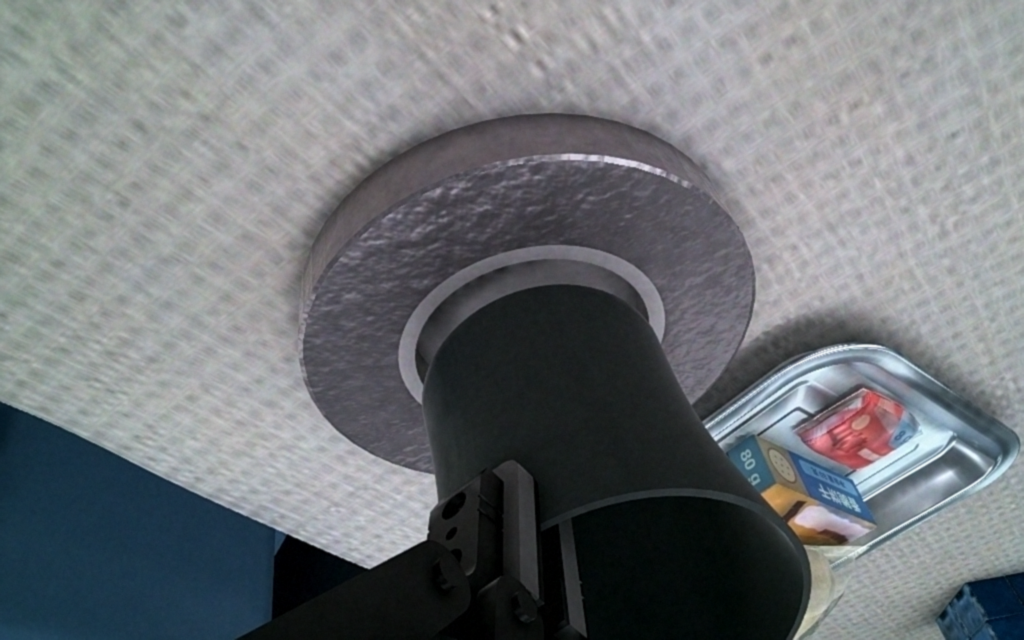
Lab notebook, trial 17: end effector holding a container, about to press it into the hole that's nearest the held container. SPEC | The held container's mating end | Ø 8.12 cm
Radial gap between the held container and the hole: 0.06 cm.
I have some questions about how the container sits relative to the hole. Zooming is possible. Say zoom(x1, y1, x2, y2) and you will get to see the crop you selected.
zoom(200, 70, 770, 640)
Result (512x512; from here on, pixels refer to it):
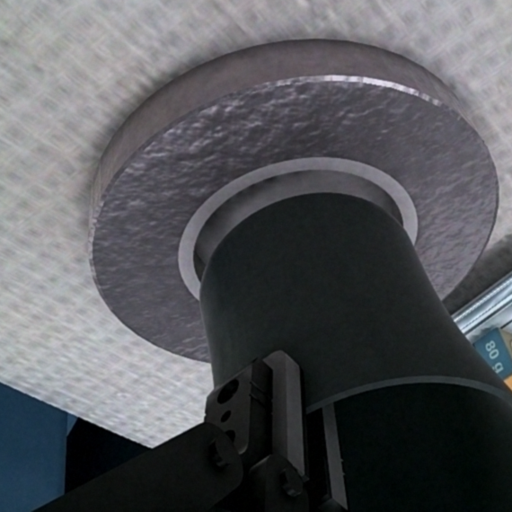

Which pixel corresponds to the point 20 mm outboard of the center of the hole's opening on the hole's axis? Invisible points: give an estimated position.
[309, 290]

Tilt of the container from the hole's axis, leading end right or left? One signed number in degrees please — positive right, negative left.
-4

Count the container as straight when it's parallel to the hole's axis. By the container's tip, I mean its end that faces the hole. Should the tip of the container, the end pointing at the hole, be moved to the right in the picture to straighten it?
Yes

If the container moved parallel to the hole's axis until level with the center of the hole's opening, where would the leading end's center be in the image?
[299, 248]

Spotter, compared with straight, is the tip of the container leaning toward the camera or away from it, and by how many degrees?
Away from the camera, 13°

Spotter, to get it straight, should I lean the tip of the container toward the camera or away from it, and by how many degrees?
Toward the camera, 13°

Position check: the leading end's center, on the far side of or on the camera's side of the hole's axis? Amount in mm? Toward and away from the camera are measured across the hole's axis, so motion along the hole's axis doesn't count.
1.2 mm to the camera's side

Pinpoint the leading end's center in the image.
[309, 286]

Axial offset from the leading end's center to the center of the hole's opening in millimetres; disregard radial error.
19.4 mm

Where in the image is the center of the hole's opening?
[299, 250]

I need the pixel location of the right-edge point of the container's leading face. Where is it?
[413, 256]

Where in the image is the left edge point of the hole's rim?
[196, 276]

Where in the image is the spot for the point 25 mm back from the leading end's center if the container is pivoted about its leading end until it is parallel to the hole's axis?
[323, 342]

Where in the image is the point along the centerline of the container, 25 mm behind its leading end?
[325, 330]

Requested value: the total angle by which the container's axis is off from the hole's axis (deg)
14
